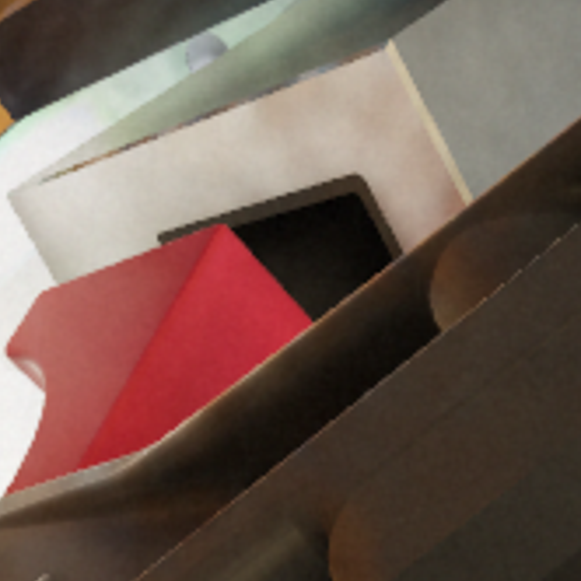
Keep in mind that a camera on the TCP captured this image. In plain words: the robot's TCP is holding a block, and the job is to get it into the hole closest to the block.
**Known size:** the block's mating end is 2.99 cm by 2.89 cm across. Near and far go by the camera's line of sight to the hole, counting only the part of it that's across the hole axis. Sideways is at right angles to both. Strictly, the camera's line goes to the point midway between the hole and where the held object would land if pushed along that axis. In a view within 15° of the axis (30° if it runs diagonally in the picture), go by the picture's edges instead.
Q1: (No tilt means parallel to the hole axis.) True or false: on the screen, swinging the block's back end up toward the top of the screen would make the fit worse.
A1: False

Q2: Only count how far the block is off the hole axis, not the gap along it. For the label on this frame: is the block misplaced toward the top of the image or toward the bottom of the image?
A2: Top

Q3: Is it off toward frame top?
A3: Yes

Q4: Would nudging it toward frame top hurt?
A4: Yes

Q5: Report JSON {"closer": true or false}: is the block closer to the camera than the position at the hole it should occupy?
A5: {"closer": false}

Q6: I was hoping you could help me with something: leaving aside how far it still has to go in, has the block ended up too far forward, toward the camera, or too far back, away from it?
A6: back

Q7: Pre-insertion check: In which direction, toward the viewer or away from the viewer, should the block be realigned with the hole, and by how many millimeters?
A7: Toward the viewer, 1.2 mm

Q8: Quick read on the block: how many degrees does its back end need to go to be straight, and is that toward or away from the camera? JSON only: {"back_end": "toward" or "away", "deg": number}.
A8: {"back_end": "away", "deg": 3}

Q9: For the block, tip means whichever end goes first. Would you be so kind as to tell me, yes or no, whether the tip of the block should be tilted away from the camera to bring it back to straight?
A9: No

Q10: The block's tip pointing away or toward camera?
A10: away
